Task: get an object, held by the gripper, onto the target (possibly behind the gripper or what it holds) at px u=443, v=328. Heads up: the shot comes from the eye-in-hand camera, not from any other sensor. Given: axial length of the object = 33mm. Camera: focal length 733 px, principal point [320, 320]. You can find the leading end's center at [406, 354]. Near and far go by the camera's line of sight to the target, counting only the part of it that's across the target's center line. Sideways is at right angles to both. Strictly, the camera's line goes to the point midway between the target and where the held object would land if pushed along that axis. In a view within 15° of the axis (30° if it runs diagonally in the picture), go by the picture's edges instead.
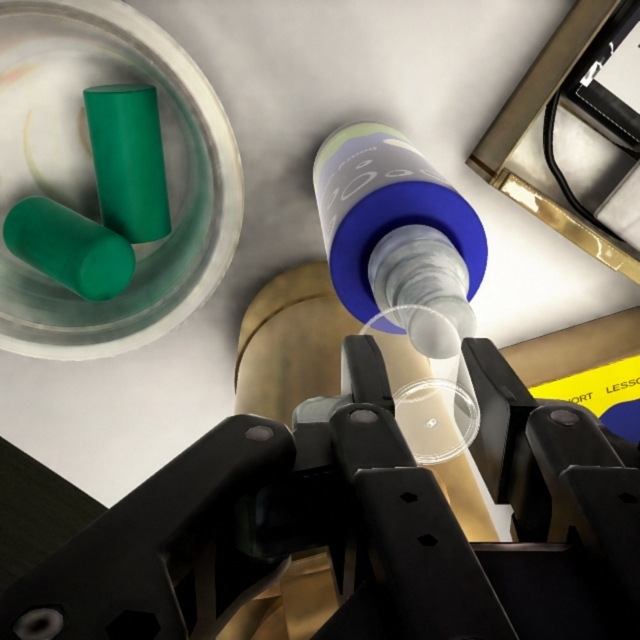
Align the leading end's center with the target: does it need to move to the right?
yes
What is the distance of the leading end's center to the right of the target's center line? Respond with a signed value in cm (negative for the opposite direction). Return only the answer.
-1.1
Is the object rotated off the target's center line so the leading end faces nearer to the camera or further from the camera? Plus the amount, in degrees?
0.1 degrees nearer
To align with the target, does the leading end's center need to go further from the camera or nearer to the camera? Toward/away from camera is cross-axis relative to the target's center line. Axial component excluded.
nearer
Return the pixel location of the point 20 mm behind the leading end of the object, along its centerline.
[420, 393]
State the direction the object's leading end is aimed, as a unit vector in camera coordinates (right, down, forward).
[-0.05, -0.40, 0.92]
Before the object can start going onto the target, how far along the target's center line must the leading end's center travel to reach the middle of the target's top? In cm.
0.1 cm
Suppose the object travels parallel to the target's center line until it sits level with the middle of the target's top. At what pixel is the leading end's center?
[406, 351]
